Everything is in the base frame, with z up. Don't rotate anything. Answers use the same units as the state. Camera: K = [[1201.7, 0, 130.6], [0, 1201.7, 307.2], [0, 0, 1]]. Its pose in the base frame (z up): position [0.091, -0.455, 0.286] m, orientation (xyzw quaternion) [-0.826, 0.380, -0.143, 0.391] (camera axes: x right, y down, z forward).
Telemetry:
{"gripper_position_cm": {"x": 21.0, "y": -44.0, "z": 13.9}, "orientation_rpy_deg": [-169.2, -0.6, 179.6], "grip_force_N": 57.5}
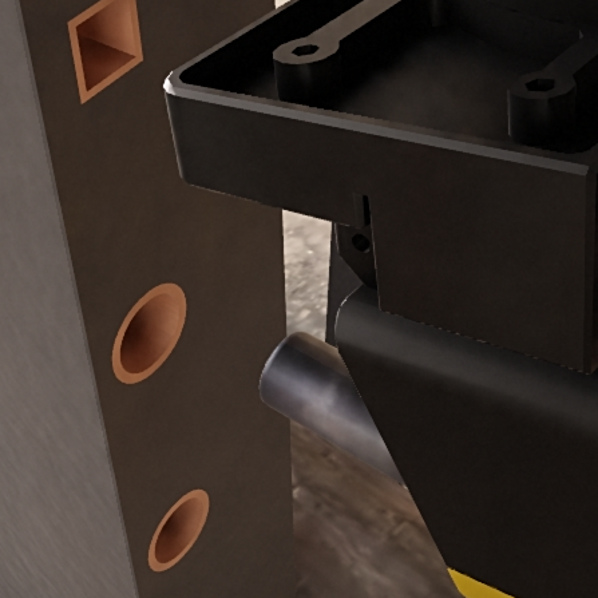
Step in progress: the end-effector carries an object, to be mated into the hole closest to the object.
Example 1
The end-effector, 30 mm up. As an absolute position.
{"x": 21.0, "y": -44.0, "z": 16.9}
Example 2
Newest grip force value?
57.5 N
